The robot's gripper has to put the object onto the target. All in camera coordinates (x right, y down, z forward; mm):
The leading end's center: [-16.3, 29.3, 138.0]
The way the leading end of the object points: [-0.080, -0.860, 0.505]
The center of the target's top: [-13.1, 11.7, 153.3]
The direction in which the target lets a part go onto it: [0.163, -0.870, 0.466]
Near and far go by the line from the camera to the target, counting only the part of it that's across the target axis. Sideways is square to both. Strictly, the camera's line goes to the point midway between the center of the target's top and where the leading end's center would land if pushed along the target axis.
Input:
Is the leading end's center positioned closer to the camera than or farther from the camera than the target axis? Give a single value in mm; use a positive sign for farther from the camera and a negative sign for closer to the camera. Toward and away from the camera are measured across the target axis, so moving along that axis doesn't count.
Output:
-5

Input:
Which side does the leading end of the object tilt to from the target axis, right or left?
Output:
left

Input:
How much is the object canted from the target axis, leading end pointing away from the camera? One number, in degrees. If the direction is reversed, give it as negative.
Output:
5
